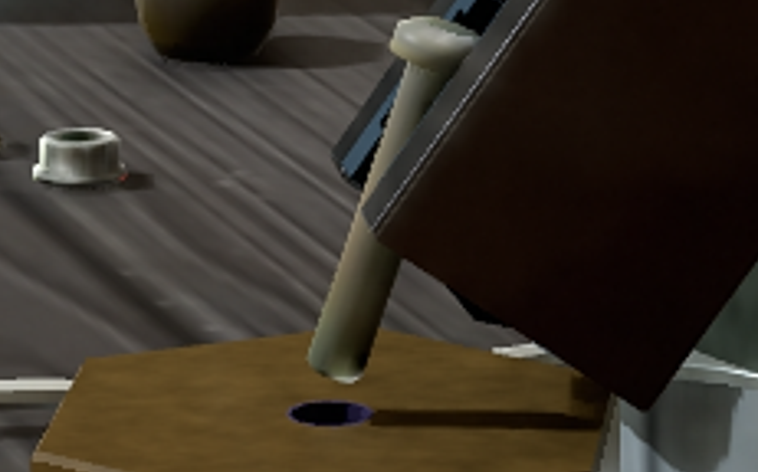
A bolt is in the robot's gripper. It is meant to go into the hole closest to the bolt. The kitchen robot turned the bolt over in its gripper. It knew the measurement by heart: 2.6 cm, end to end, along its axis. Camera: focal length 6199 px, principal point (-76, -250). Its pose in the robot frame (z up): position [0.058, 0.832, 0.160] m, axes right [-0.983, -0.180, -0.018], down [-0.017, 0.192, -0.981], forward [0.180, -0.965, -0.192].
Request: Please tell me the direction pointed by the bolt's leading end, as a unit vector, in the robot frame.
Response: [0.31, 0.08, -0.95]

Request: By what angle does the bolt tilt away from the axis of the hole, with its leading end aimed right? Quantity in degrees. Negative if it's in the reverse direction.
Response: -18.6

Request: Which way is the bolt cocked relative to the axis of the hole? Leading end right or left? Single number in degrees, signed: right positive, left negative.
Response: -18.6

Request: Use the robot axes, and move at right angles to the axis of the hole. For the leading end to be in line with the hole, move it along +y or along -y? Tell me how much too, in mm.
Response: 0 mm

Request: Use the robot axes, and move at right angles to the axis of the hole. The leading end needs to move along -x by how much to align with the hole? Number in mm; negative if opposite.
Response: 0
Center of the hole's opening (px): (330, 413)
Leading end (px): (332, 374)
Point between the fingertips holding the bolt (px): (491, 272)
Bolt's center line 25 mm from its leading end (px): (445, 41)
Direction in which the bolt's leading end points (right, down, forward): [-0.30, 0.94, 0.16]
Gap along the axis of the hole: 3 mm
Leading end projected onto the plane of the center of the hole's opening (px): (332, 415)
